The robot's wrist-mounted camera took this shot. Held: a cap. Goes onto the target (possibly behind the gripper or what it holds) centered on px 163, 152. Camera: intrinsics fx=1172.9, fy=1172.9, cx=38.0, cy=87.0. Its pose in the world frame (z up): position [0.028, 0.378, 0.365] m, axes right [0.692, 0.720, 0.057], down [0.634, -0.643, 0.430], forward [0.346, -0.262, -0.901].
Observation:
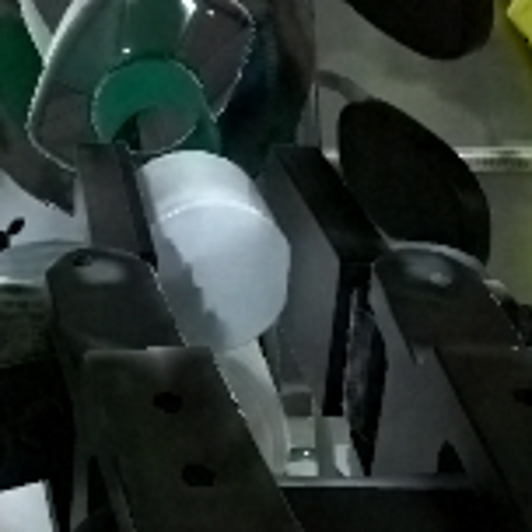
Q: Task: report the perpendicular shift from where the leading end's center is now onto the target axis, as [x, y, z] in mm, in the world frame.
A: [2.9, -1.3, 0.0]

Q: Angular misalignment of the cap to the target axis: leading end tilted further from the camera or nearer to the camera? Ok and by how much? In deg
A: Further, 7.6°

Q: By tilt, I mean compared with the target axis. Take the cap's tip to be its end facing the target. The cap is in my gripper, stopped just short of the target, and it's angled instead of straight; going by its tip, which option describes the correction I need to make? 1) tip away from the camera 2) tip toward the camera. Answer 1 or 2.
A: 2

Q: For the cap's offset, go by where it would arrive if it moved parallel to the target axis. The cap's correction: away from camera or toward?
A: Away from the camera.

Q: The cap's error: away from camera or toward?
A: Toward the camera.

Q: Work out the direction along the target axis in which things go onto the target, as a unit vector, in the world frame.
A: [0.00, 0.00, -1.00]

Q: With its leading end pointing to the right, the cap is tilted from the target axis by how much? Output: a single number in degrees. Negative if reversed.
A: -2.7

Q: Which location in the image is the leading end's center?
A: [185, 224]

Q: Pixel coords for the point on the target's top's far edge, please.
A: [178, 200]

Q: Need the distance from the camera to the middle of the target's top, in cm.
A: 20.1 cm

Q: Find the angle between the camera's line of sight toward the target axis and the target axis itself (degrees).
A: 30.1°

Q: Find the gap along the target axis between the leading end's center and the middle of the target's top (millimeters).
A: 27.7 mm

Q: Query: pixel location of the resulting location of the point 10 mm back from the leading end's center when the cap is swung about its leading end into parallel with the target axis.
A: [197, 262]

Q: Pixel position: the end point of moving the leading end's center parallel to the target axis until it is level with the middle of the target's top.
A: [157, 136]
